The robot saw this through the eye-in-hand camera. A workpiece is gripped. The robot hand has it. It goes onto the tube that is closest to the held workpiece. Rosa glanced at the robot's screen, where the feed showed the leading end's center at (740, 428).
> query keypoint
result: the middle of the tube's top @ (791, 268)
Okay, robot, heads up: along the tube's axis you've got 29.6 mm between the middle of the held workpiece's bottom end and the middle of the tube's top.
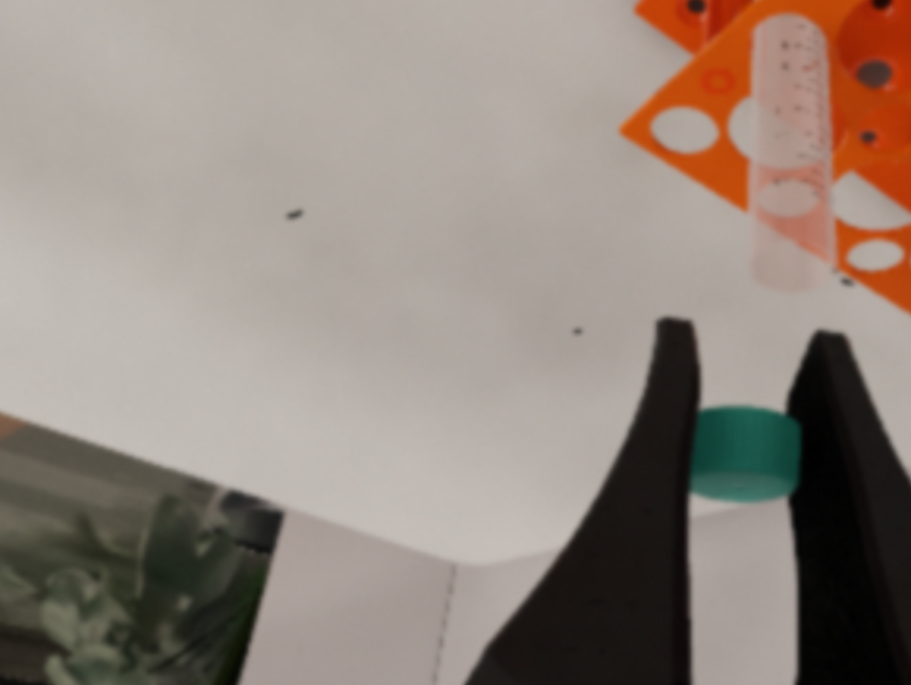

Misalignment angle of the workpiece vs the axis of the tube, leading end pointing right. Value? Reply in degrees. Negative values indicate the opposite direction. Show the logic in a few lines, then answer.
Leading end at (740, 428)
10 mm back along its center line: (738, 483)
If it were straight, that would be at (738, 481)
The difference has a component of 0.3 px left
At about 5.92 px/mm, that's 0.3 / 5.92 = 0.1 mm
Its back end leans asin(0.1 / 10) = 1° that way, so its leading end points right
Final answer: +1

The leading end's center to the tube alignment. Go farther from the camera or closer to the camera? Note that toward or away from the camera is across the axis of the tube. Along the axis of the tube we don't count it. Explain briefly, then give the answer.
Leading end at (740, 428), tube at (791, 268)
Gap along the axis ≈ 29.6 mm
Pushed straight on, it lands at (745, 290)
Its miss has a component of 22.9 px farther from the camera
Scale that way ≈ 3.14 px/mm
Offset = 22.9 / 3.14 = 7.3 mm
Final answer: Closer

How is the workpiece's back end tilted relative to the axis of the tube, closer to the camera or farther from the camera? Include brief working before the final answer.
If it were straight, the workpiece would be seen about 64° from end-on
It's seen about 69° from end-on
Its back end leans 69 - 64 = 5° farther from the camera, so its leading end points closer to the camera
Final answer: Farther

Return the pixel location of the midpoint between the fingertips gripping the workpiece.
(743, 362)

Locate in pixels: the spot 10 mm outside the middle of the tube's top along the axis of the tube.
(791, 312)

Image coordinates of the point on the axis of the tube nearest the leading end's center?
(791, 410)
